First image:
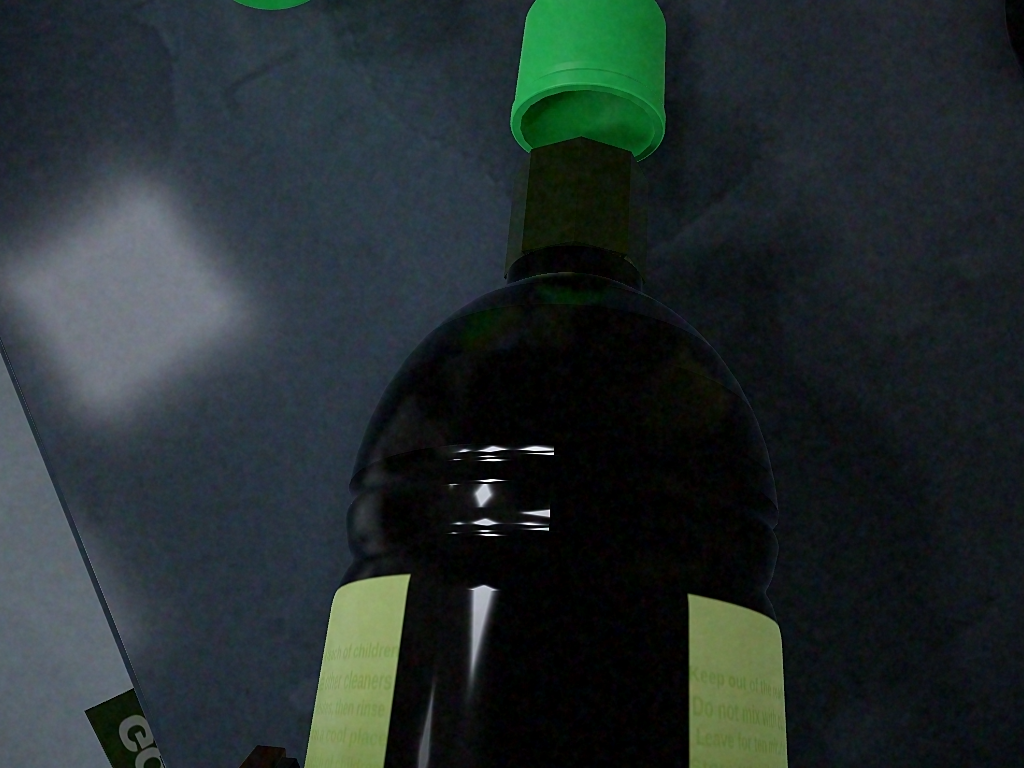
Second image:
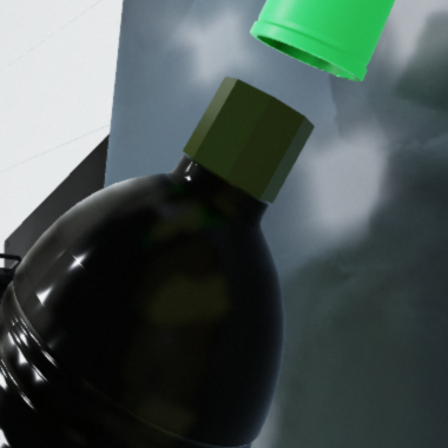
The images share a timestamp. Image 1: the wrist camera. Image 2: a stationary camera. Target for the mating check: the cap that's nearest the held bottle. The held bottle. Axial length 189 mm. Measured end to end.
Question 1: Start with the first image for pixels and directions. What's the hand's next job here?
Tilt the held bottle's rear end 7° away from the camera, pivoting on its leading end. Move the held bottle 4.7 mm away from the camera. Then push it straight in.
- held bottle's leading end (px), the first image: (580, 181)
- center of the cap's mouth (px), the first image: (586, 131)
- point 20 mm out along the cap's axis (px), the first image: (579, 222)
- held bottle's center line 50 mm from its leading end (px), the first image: (565, 431)
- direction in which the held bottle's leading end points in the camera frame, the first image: [0.08, -0.91, 0.40]
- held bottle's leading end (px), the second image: (269, 100)
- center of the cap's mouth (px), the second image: (304, 57)
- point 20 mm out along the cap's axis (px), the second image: (271, 129)
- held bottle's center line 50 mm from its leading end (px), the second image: (168, 283)
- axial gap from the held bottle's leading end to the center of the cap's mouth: 13.7 mm
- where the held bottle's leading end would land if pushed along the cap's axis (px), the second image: (292, 50)
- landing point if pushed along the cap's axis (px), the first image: (586, 117)
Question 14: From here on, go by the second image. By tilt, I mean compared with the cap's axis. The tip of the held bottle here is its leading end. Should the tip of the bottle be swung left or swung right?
It should be swung left.
